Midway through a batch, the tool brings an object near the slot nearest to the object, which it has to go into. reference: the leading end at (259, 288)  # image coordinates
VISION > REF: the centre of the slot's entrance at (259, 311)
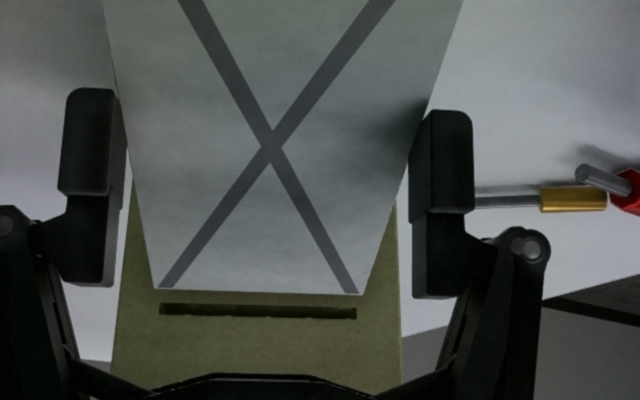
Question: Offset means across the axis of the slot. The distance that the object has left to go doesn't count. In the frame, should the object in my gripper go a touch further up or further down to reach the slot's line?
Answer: down
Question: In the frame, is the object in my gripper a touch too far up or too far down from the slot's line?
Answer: up
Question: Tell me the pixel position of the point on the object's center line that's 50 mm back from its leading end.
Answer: (268, 180)
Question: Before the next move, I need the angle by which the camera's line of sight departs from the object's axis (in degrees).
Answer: 27 deg
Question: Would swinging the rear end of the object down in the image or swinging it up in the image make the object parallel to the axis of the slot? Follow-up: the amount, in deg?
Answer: down, 11 deg
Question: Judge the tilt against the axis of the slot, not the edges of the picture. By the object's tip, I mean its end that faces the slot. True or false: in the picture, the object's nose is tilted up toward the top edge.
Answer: False
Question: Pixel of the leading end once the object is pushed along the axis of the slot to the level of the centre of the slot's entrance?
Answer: (259, 304)
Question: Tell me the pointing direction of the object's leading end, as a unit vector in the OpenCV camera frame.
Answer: [-0.11, 0.56, 0.82]
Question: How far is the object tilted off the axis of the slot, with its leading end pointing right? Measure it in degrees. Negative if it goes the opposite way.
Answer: -1
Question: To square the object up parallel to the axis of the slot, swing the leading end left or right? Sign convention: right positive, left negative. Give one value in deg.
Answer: 1
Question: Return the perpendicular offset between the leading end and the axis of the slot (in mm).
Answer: 2 mm
